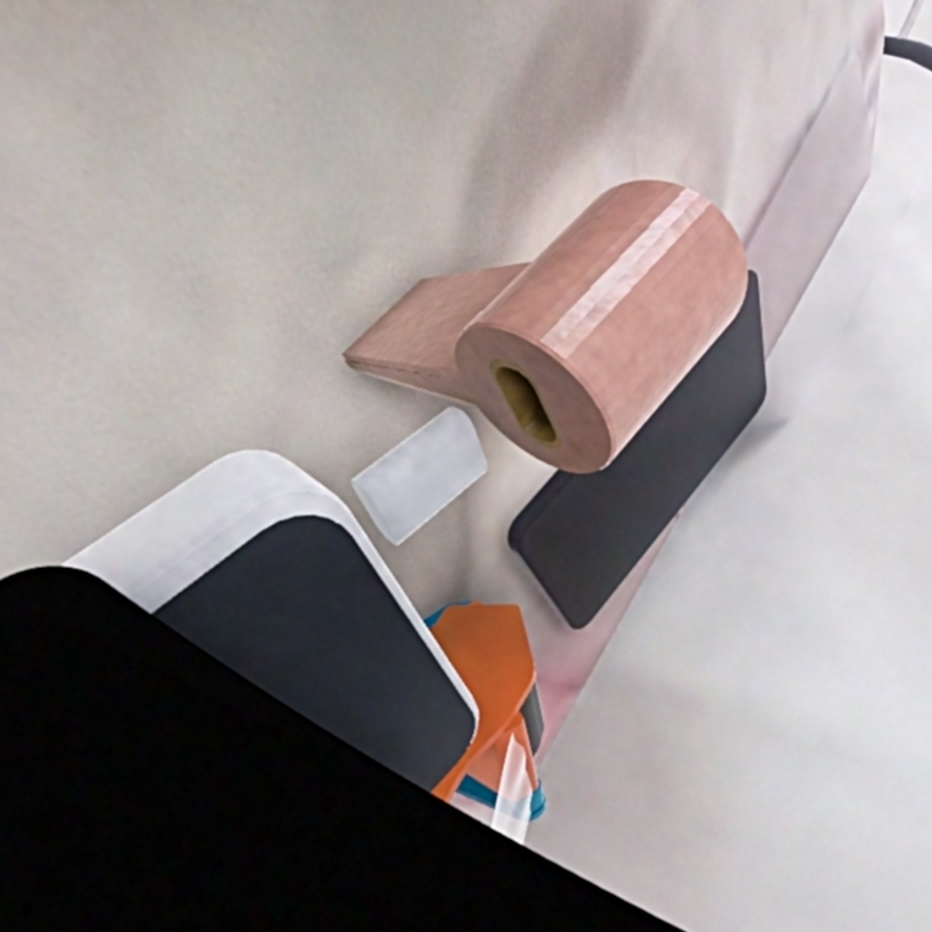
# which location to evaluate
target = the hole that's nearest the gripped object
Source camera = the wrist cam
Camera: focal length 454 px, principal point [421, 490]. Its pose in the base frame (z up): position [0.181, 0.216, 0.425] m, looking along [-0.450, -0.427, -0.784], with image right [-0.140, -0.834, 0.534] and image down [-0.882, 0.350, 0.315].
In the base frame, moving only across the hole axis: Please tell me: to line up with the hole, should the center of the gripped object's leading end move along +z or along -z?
+z
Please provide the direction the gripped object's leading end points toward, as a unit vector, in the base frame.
[0.30, -0.95, -0.03]
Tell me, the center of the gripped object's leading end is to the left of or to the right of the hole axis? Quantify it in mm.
3 mm left
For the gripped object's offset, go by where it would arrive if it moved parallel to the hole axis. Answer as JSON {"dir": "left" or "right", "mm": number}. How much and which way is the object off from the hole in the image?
{"dir": "left", "mm": 3}
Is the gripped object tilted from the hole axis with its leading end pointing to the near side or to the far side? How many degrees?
7.7 deg to the far side
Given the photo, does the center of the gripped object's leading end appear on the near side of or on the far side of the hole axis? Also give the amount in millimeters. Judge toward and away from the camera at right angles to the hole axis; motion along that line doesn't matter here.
15 mm to the far side
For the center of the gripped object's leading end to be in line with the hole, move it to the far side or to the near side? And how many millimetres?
15 mm to the near side
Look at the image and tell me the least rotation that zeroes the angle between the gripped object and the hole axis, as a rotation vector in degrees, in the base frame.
[-2, -1, 10]
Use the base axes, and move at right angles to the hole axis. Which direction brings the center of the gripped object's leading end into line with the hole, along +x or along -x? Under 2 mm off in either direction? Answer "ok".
+x
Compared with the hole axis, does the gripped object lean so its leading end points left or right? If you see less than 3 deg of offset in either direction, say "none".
right
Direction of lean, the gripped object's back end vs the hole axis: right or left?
left
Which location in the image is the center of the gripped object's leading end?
[467, 440]
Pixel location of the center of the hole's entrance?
[526, 406]
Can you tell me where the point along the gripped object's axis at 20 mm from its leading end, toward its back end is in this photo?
[383, 508]
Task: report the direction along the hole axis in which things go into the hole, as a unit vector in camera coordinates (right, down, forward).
[0.68, -0.72, 0.17]
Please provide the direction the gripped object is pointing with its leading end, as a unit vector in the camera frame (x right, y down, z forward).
[0.74, -0.61, 0.30]
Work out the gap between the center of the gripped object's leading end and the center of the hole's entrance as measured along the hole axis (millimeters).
5
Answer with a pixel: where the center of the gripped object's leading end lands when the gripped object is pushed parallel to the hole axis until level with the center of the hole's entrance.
[485, 421]
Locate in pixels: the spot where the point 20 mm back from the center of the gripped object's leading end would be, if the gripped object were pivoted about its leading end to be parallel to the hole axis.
[391, 520]
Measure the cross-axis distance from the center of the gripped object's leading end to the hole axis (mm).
15
